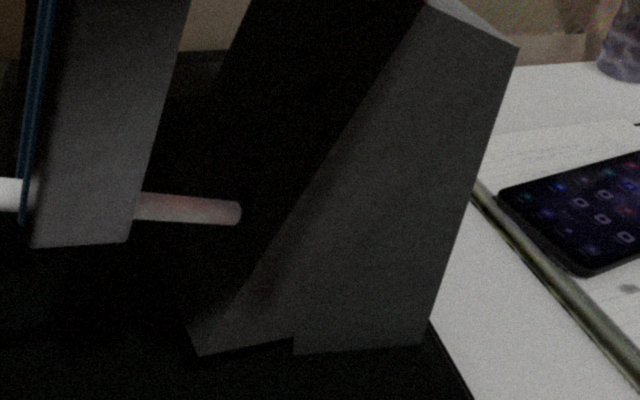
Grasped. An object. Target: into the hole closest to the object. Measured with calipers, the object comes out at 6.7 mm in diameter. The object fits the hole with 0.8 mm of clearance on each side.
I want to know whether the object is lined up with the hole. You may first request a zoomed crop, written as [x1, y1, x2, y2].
[150, 150, 310, 310]
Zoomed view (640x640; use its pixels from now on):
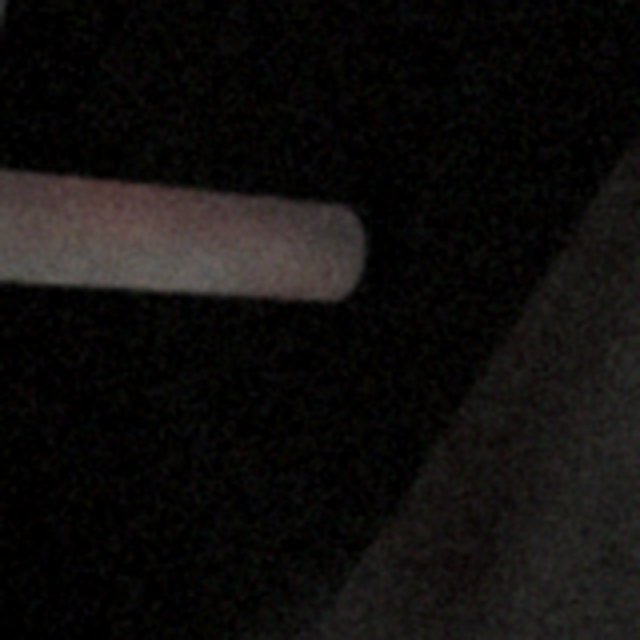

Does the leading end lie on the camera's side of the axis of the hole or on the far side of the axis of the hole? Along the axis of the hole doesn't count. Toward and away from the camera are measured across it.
Far side

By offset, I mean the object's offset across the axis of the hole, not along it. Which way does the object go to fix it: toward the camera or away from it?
Toward the camera, 1.5 mm.

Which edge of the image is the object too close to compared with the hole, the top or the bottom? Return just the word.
bottom

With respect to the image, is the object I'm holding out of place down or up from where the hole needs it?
down

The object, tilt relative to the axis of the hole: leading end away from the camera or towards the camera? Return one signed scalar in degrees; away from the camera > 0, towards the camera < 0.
3

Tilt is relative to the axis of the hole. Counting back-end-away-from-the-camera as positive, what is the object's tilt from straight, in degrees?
-3 degrees
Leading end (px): [340, 253]
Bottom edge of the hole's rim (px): [379, 290]
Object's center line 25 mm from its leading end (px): [13, 226]
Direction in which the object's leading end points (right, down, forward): [0.69, 0.09, 0.72]
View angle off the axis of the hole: 55 degrees
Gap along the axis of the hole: 2.3 mm
